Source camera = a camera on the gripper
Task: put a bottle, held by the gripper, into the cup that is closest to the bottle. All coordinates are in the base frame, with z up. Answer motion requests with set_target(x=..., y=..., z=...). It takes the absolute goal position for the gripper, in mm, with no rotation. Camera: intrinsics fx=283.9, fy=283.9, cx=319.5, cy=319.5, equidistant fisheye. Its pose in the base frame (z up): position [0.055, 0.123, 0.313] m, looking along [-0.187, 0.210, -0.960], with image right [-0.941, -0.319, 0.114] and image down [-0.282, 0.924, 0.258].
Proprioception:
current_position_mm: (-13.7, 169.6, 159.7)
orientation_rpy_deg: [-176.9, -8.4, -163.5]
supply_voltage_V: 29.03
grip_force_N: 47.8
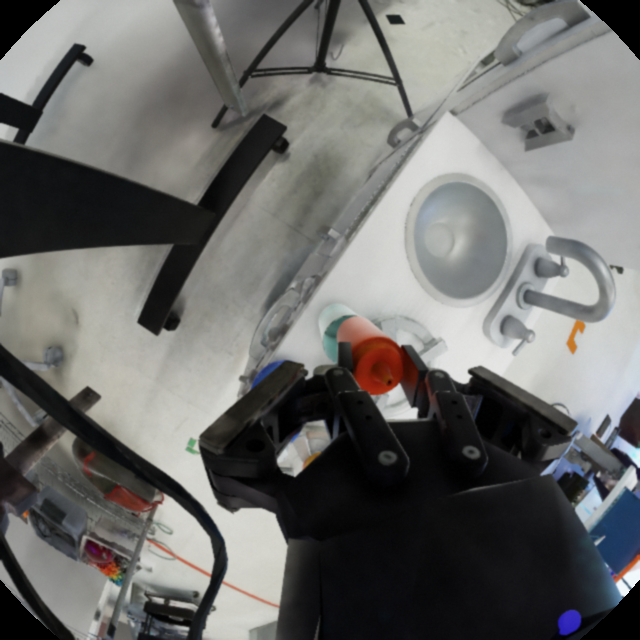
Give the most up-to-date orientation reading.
[-176.9, -8.4, -163.5]

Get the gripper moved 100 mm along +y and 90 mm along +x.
set_target(x=76.3, y=269.6, z=159.7)
